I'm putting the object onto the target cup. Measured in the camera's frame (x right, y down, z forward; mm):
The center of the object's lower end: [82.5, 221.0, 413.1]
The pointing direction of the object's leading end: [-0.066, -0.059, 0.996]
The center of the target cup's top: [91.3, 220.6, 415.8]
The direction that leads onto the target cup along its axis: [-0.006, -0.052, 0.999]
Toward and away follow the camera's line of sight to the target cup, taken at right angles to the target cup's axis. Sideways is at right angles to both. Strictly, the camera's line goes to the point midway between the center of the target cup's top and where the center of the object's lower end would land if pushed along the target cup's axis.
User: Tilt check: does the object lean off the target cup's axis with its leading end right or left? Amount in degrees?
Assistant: left, 3 degrees
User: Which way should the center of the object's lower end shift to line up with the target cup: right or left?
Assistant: right
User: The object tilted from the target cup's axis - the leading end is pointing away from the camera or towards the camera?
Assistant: towards
